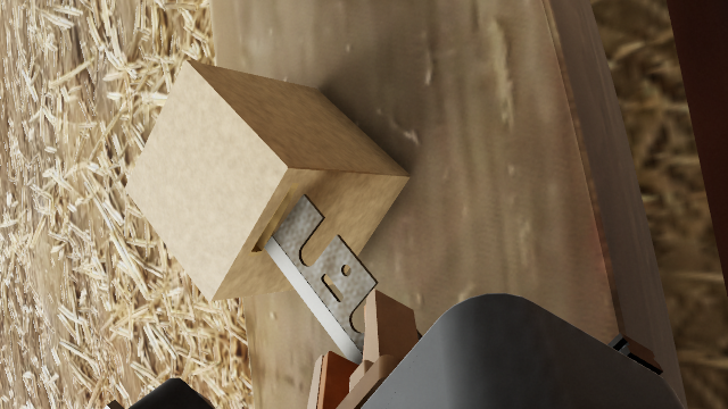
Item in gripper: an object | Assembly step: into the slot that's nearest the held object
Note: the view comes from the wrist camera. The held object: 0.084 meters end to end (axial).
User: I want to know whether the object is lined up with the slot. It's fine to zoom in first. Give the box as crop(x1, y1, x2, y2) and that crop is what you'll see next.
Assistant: crop(220, 140, 440, 360)
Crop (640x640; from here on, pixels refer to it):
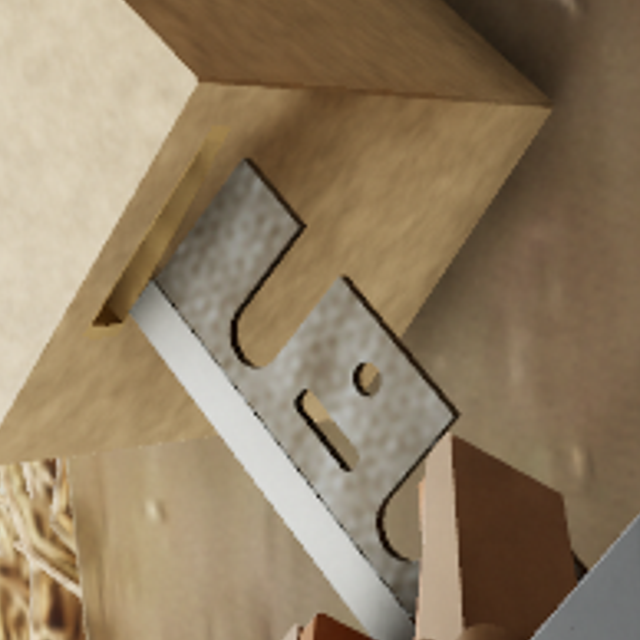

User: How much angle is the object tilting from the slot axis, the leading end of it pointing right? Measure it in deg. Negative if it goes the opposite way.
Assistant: 3

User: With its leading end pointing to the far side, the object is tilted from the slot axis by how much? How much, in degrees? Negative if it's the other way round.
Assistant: -4

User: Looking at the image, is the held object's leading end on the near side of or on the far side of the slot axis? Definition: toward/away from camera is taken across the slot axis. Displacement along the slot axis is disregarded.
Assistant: Far side
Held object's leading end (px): (190, 236)
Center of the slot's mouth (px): (159, 235)
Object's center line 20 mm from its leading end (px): (291, 366)
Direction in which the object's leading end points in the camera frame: [-0.60, -0.69, 0.41]
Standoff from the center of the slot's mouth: 1.2 mm
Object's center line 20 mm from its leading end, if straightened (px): (295, 354)
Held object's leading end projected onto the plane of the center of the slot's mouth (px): (183, 229)
